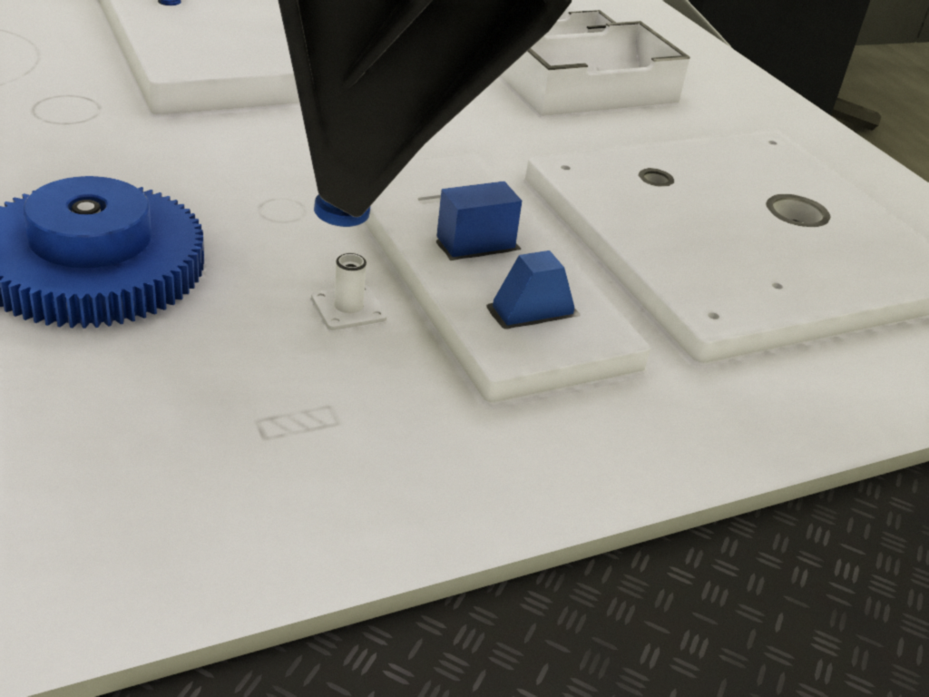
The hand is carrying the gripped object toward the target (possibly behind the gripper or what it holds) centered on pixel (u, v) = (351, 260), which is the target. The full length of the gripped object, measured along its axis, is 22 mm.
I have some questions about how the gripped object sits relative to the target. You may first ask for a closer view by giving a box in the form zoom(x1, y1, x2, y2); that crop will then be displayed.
zoom(270, 160, 440, 330)
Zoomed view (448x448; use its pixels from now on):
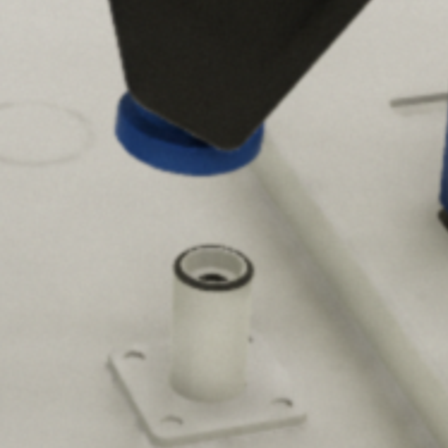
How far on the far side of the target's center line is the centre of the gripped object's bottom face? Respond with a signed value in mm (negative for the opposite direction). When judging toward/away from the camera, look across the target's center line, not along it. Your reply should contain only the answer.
-6.2
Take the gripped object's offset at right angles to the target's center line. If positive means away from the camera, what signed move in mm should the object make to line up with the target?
+6.2 mm
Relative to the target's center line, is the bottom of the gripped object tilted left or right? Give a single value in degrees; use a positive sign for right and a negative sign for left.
-3
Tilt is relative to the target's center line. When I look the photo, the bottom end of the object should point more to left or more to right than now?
right
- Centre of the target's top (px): [213, 265]
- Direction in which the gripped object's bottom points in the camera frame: [-0.16, 0.80, 0.58]
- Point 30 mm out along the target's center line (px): [228, 11]
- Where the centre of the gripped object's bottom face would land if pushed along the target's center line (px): [180, 295]
